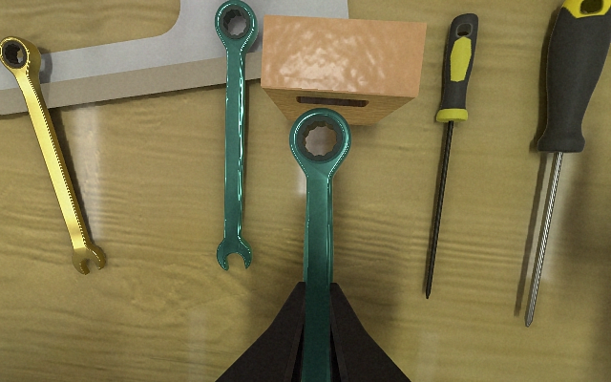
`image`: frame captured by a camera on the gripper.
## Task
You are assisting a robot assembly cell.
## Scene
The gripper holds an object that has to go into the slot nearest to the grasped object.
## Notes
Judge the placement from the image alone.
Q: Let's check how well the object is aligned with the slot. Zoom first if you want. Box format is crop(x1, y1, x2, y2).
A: crop(150, 80, 440, 370)
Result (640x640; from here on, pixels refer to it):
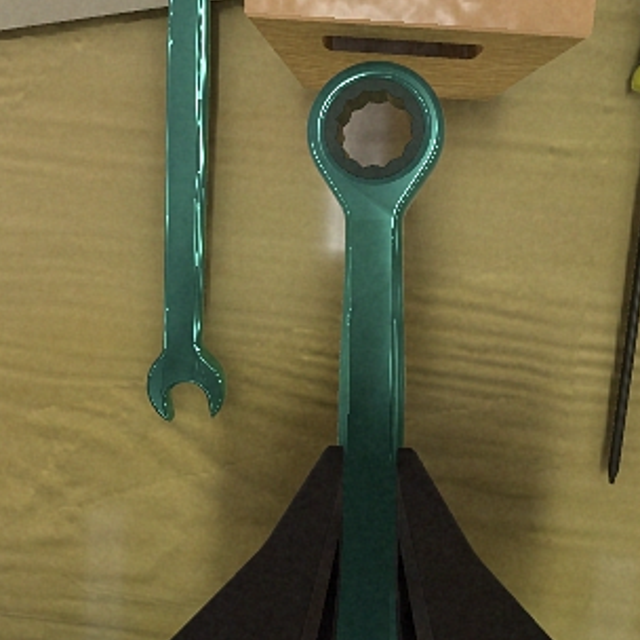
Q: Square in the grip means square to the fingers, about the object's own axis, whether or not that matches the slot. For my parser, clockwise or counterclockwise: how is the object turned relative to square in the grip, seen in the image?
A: counterclockwise
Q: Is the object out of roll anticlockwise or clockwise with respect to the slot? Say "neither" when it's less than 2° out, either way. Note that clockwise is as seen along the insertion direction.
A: anticlockwise
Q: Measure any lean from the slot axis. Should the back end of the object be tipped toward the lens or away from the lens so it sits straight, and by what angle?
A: Away from the lens, 8°
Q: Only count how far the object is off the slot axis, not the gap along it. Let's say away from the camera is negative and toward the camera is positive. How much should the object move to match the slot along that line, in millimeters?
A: -3.5 mm
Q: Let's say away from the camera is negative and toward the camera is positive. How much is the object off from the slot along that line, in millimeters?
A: +3.5 mm
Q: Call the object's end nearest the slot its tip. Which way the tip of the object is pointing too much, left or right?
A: It points too much to the left.
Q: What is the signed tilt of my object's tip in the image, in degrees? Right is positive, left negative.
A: -4°
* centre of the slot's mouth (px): (400, 48)
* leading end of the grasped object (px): (377, 65)
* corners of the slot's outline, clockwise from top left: (319, 34), (487, 45), (474, 59), (325, 50)
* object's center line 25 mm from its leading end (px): (374, 199)
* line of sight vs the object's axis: 71°
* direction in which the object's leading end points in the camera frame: [0.02, -1.00, 0.02]
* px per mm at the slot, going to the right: 5.2
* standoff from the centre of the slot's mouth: 4.1 mm
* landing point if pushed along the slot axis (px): (378, 42)
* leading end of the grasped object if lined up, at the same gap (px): (399, 69)
